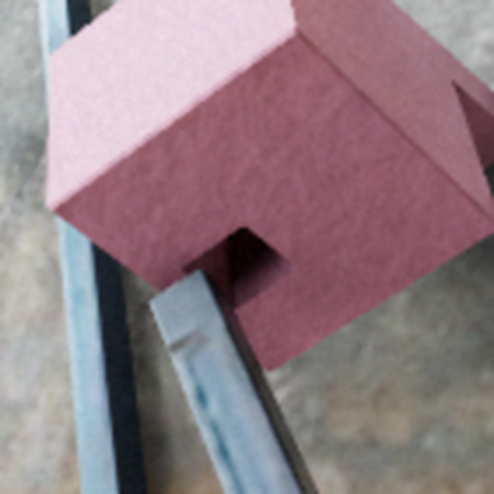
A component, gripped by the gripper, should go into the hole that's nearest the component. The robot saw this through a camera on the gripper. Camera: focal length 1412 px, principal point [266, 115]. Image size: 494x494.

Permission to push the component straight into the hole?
No. Tilt the component's tail end 13° to the left, pivoting on its leading end. Turn it 13° anticlockwise, as seen from its tail end. Shift the component 9 mm to the right and 2 mm toward the viewer. Then slide it straight in.
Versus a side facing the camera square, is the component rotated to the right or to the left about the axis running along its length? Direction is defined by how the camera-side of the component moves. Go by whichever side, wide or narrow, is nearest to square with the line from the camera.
Left
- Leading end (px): [189, 300]
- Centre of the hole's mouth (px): [239, 268]
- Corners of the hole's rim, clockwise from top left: [179, 268], [244, 224], [298, 268], [234, 310]
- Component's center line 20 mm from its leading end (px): [225, 383]
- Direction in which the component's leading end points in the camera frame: [-0.33, -0.57, 0.75]
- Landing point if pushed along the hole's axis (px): [188, 282]
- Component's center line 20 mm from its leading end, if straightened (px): [197, 389]
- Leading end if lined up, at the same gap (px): [241, 285]
